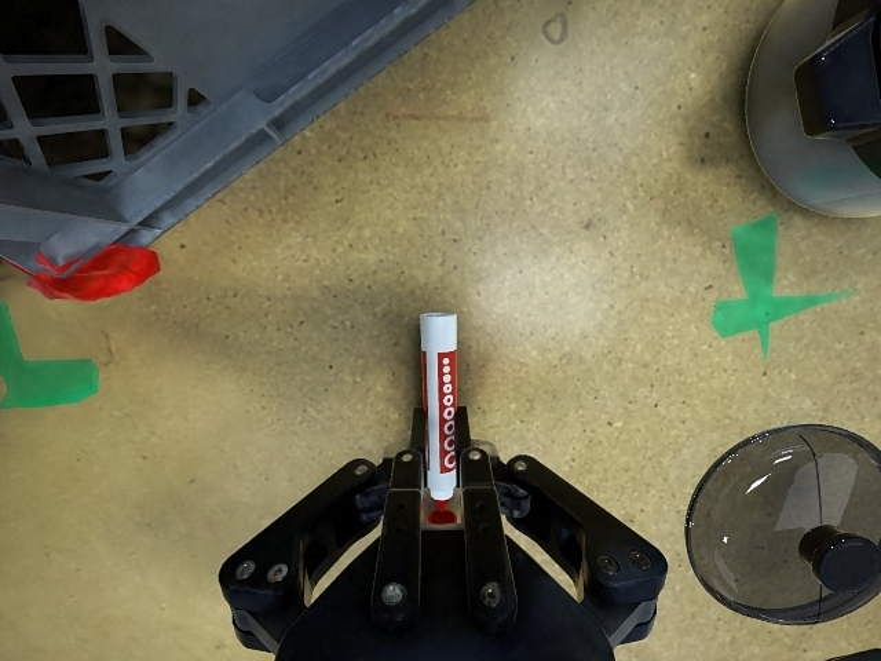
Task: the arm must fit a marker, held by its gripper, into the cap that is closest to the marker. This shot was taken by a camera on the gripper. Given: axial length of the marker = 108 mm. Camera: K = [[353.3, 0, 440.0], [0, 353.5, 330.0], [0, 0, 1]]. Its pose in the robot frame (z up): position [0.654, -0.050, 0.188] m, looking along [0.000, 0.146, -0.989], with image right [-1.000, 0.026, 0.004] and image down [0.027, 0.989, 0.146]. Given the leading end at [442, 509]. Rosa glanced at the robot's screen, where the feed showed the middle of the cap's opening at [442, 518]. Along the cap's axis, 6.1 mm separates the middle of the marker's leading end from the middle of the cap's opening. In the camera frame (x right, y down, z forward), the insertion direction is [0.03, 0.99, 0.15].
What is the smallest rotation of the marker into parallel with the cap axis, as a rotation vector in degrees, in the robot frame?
[0, 0, 0]
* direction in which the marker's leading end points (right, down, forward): [0.02, 0.99, 0.16]

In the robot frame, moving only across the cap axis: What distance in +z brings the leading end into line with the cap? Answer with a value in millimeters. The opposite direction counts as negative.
-1.6
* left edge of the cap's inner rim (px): [430, 518]

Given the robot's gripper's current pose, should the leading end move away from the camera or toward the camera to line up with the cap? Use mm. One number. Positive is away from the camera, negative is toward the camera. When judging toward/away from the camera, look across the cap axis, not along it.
1.6

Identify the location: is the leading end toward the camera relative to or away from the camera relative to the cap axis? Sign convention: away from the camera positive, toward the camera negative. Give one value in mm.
-1.6
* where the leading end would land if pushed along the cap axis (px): [442, 520]
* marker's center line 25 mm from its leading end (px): [441, 467]
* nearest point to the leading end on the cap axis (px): [442, 507]

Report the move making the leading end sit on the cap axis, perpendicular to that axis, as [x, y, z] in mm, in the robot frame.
[0.0, 0.0, -1.6]

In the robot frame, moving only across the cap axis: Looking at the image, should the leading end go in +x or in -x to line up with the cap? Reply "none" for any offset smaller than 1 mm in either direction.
none
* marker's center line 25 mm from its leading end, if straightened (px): [440, 467]
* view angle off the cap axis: 54°
